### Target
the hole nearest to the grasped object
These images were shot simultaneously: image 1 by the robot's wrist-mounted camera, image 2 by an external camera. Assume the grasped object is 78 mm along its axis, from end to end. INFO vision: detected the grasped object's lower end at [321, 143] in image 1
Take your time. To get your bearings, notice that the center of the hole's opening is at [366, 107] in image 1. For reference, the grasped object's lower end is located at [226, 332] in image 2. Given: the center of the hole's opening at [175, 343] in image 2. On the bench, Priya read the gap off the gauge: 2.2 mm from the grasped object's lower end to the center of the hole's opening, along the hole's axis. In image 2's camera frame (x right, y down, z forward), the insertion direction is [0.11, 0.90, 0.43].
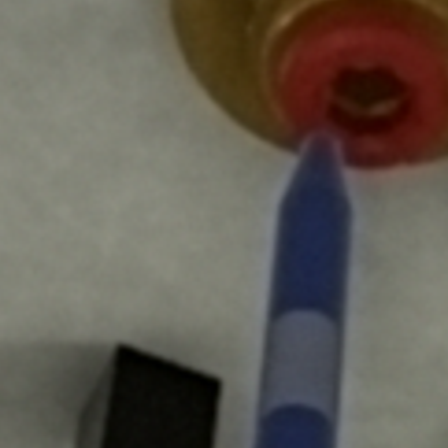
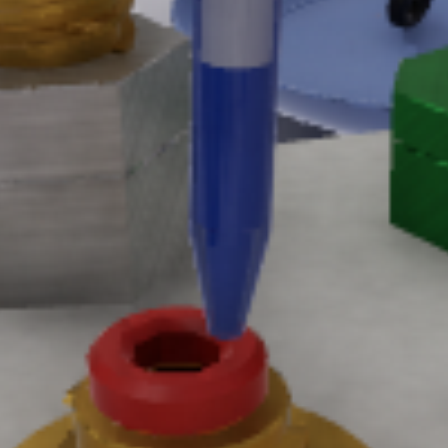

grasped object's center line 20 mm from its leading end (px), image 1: [309, 277]
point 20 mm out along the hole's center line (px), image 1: [359, 229]
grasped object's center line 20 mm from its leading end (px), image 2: [232, 140]
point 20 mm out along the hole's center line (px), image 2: [165, 160]
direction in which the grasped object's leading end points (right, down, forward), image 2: [0.04, 0.91, 0.41]
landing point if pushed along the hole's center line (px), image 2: [226, 352]
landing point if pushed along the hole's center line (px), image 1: [322, 130]
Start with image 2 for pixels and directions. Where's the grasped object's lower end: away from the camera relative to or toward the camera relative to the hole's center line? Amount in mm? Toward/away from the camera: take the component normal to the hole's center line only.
2 mm toward
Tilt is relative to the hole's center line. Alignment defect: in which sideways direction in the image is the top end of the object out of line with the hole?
Right
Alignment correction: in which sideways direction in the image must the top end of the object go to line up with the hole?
Left
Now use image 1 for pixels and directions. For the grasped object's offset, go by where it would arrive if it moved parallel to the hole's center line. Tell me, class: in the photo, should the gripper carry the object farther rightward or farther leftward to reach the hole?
It should carry it farther rightward.
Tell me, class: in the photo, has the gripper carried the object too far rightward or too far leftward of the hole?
It has carried it too far leftward.
